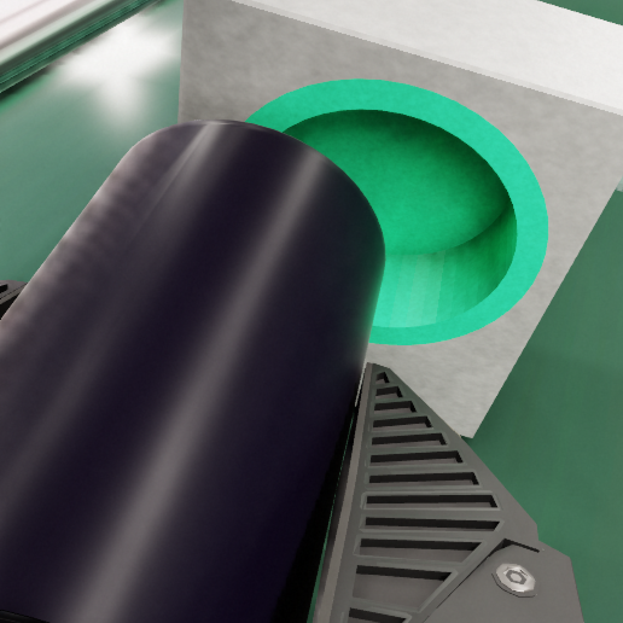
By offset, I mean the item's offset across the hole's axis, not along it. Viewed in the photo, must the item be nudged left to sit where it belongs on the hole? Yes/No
No
